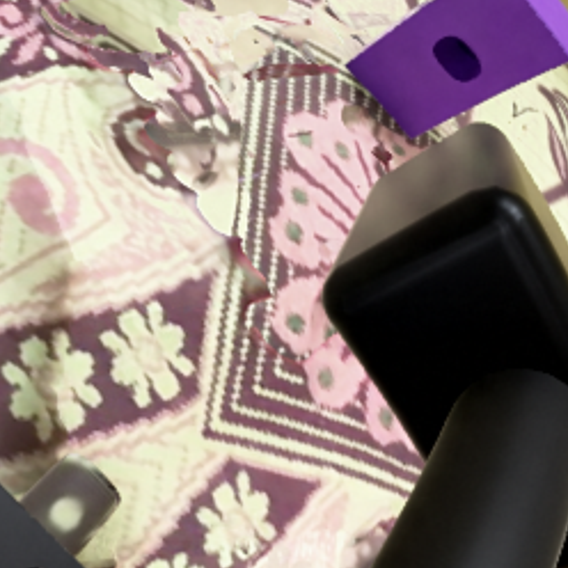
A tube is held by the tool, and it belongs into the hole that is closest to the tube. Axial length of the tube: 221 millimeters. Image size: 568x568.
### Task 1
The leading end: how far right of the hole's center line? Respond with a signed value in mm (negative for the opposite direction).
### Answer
-4.7
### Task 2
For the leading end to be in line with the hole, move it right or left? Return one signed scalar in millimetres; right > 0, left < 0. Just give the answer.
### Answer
4.7
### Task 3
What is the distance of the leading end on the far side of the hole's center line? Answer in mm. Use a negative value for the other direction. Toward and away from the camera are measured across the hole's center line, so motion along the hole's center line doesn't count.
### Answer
14.0
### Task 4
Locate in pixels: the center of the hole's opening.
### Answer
(457, 59)
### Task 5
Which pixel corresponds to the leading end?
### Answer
(95, 476)
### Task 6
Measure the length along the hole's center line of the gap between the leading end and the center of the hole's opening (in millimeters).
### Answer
222.0 mm
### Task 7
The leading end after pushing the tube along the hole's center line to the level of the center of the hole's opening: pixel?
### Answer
(431, 71)
